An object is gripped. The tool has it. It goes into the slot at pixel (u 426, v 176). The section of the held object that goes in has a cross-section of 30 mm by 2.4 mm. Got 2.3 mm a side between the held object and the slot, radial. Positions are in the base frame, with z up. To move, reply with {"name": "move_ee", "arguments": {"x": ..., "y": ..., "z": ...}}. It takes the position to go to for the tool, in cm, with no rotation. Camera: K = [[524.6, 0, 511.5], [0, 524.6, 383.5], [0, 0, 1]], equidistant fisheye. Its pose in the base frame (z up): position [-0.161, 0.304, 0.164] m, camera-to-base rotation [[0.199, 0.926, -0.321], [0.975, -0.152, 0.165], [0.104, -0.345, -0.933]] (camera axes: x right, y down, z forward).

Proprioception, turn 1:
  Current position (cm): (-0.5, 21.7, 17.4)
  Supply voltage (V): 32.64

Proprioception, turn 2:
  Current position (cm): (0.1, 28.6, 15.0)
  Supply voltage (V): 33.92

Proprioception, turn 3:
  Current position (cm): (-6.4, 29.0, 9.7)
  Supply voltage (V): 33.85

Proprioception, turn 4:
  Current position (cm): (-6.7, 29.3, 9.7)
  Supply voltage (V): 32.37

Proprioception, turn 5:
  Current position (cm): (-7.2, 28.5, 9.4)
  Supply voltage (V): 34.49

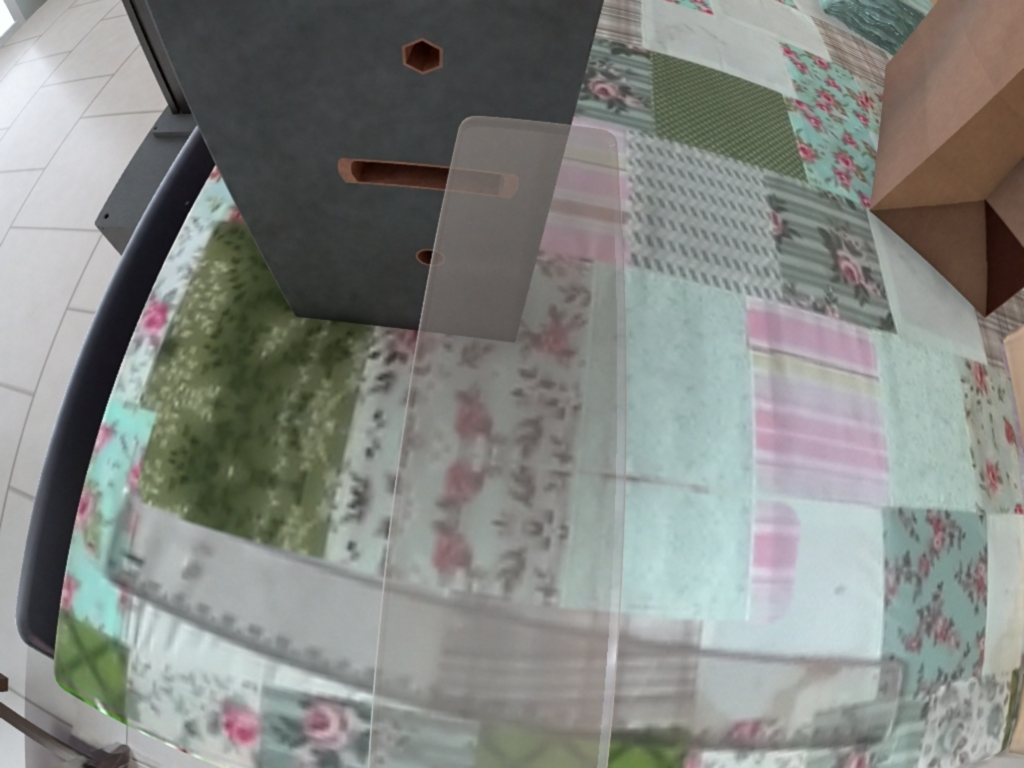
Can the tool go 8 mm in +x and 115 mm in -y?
{"name": "move_ee", "arguments": {"x": -6.4, "y": 17.0, "z": 9.4}}

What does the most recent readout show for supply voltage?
34.49 V
